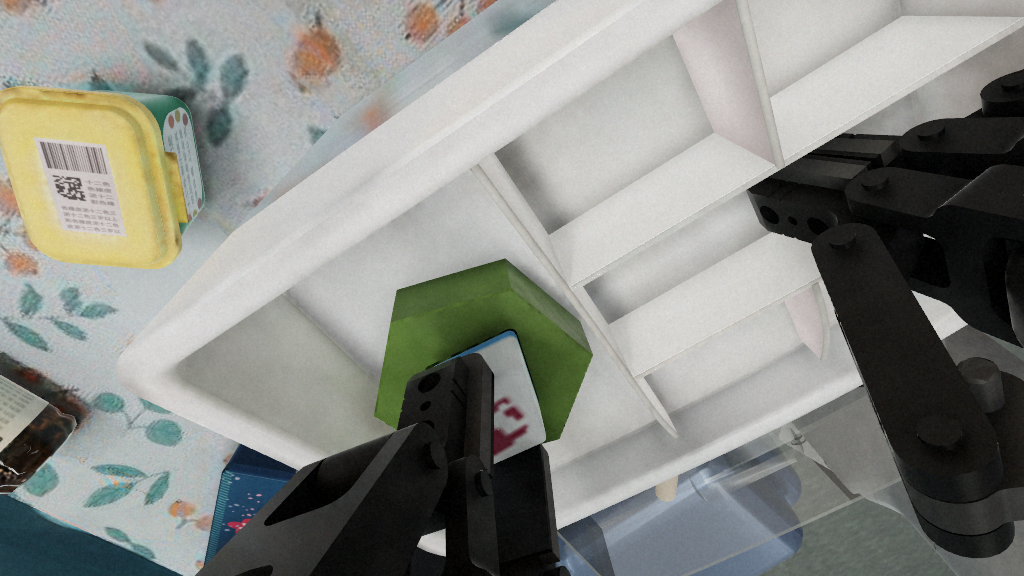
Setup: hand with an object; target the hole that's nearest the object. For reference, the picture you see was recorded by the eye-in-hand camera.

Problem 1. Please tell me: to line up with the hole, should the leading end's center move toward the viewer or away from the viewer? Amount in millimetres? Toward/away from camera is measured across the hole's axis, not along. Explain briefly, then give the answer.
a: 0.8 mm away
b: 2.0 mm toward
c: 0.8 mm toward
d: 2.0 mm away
Leading end at [482, 385], hole at [482, 387]
Gap along the axis ≈ 1.4 mm
Pushed straight in, it lands at [482, 382]
Its miss has a component of 5.0 px toward the viewer
Scale that way ≈ 2.45 px/mm
Offset = 5.0 / 2.45 = 2.0 mm
Answer: d
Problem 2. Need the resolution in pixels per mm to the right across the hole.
3.1
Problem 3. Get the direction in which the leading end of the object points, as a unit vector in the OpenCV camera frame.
[-0.11, -0.48, 0.87]
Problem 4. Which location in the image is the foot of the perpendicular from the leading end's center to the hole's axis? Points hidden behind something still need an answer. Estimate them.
[482, 390]
